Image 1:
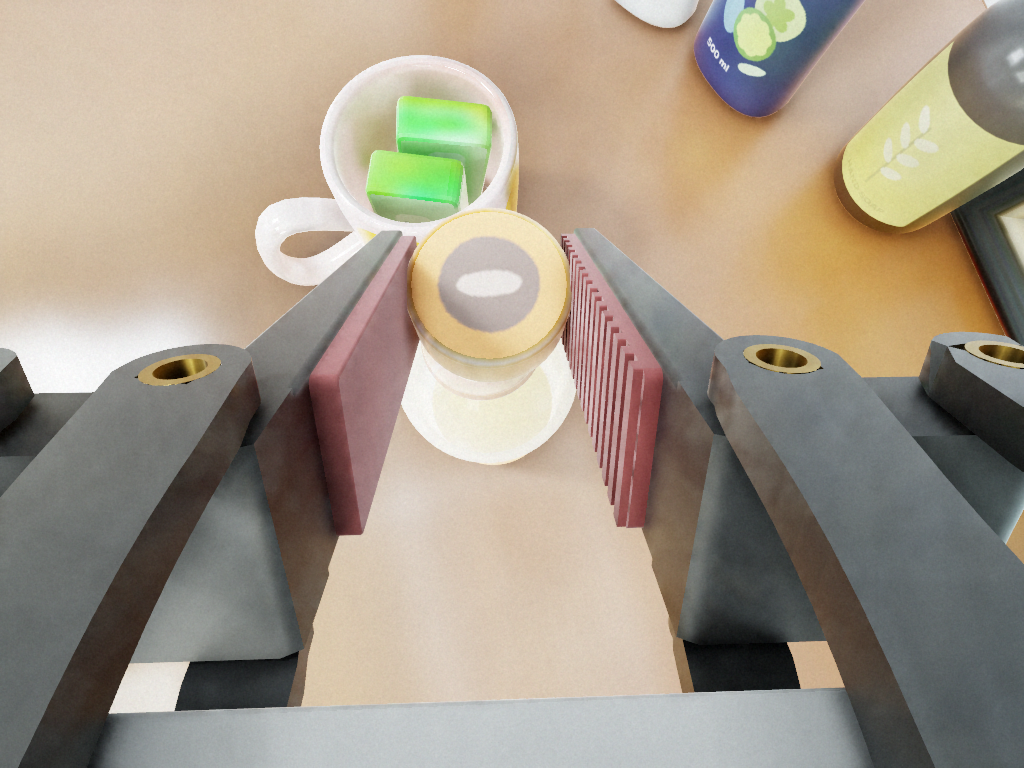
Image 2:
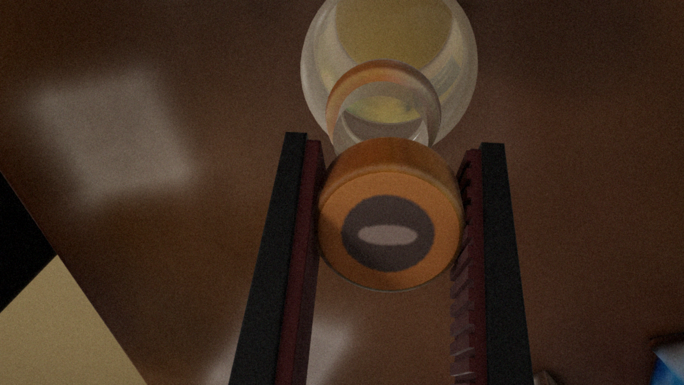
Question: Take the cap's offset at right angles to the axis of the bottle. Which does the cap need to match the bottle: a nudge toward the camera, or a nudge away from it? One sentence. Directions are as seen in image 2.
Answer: It needs a nudge toward the camera.

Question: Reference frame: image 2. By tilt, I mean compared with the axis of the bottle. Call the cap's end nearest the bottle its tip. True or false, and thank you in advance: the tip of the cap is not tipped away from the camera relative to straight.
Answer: False

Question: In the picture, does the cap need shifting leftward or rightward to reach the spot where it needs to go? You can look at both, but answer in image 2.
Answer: It needs shifting leftward.

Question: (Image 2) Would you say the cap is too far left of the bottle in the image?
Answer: No
